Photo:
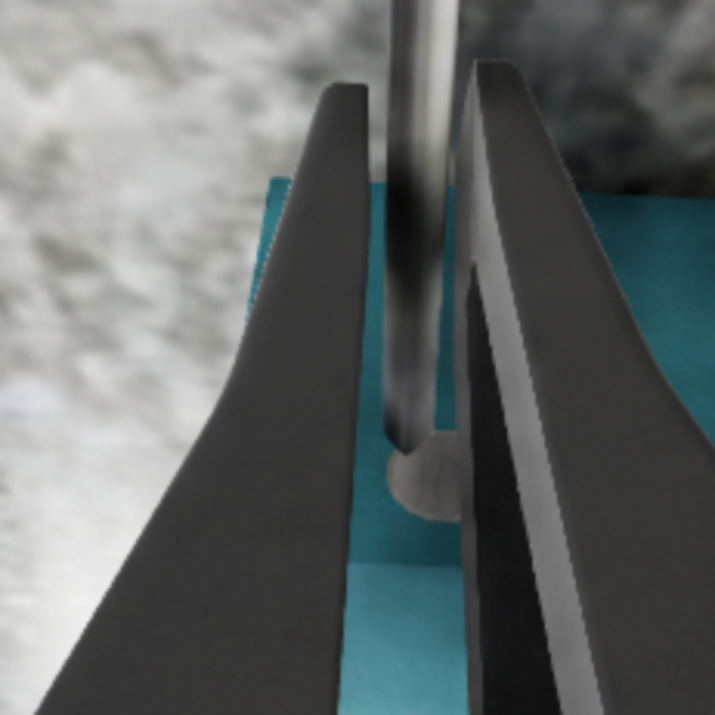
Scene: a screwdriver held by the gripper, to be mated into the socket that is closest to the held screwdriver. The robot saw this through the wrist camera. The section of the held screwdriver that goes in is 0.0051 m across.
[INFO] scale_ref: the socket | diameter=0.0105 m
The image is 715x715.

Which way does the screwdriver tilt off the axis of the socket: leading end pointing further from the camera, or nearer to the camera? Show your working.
If it were straight, the screwdriver would be seen about 40° from end-on
It's seen about 32° from end-on
Its tail end leans 40 - 32 = 8° nearer to the camera, so its leading end points further from the camera
=> further
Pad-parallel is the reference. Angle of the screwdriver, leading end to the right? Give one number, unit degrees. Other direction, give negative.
3
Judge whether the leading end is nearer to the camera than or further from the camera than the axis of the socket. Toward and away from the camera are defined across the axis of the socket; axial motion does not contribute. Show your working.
Leading end at x=406, y=452, socket at x=444, y=474
Gap along the axis ≈ 5.2 mm
Pushed straight in, it lands at x=404, y=484
Its miss has a component of 12.6 px nearer to the camera
Scale that way ≈ 7.68 px/mm
Offset = 12.6 / 7.68 = 1.6 mm
=> nearer
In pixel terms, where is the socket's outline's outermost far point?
x=446, y=435
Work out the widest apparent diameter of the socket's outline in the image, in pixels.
102 px
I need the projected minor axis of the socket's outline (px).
80 px
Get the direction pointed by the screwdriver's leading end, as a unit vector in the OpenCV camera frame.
[-0.03, 0.66, 0.75]
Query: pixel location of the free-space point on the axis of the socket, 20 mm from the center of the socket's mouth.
x=455, y=339
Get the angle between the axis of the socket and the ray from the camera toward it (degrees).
39°
